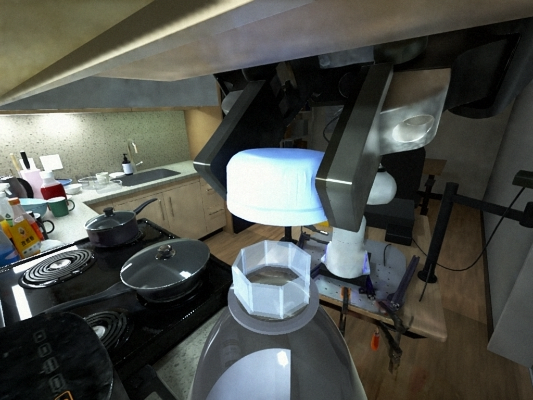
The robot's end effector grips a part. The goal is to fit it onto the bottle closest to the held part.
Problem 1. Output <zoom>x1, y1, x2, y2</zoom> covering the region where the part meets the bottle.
<zoom>190, 140, 400, 350</zoom>
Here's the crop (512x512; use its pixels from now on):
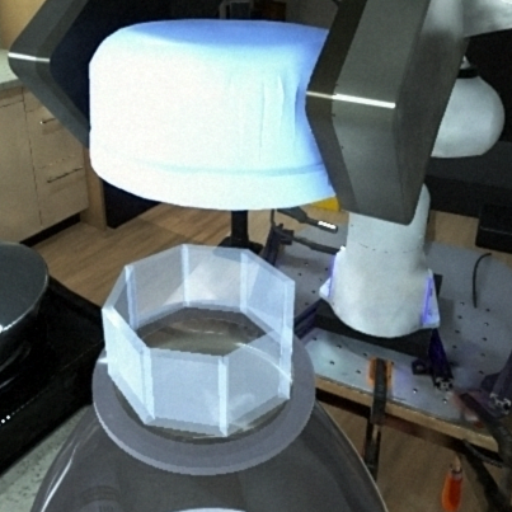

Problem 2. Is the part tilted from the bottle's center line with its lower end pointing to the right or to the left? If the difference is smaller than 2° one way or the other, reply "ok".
left
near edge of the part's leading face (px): (230, 212)

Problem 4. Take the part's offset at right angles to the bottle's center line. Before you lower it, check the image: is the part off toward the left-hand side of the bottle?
No

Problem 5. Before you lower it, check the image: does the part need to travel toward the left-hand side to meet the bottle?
Yes
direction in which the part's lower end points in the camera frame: [-0.02, 0.95, 0.32]

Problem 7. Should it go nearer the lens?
No

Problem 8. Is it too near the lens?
Yes
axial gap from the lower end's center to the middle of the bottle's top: 21.1 mm

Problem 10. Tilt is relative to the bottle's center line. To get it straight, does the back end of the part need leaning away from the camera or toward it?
Toward the camera

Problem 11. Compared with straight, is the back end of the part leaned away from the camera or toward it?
Away from the camera
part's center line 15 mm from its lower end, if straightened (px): (224, 32)
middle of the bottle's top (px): (201, 294)
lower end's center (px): (225, 156)
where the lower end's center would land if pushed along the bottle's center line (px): (226, 300)
